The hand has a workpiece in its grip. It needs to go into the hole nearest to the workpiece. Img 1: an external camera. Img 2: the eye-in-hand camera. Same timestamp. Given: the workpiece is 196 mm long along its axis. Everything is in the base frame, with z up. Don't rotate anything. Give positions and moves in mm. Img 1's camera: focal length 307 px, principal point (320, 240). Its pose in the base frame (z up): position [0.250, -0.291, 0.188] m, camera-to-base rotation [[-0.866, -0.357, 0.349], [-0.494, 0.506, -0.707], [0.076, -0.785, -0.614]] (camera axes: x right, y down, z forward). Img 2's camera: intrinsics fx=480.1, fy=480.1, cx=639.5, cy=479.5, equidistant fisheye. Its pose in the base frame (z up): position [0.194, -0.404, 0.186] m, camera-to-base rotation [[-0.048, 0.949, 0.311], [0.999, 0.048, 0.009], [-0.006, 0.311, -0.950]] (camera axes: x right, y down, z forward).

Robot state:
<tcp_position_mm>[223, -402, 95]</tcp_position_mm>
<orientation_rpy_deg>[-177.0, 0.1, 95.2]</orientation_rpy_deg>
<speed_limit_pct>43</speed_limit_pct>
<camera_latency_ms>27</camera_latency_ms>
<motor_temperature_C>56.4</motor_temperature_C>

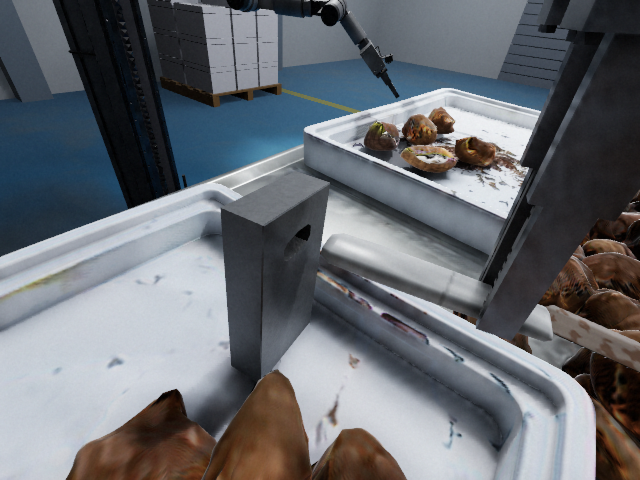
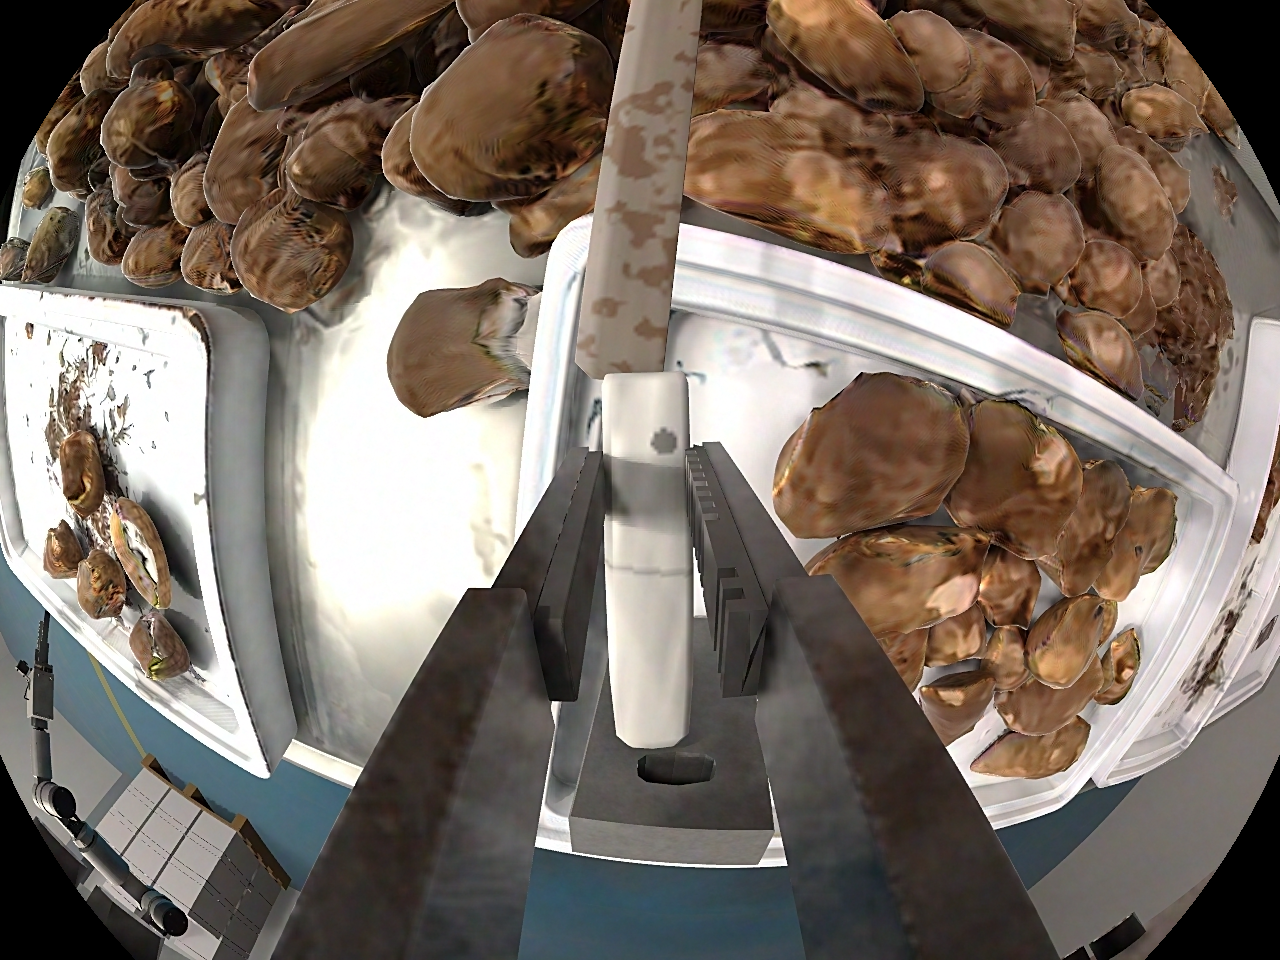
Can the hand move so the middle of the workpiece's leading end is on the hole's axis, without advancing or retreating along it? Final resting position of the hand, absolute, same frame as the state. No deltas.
[223, -394, 96]
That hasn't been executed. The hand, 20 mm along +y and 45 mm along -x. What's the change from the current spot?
[-45, 20, 0]
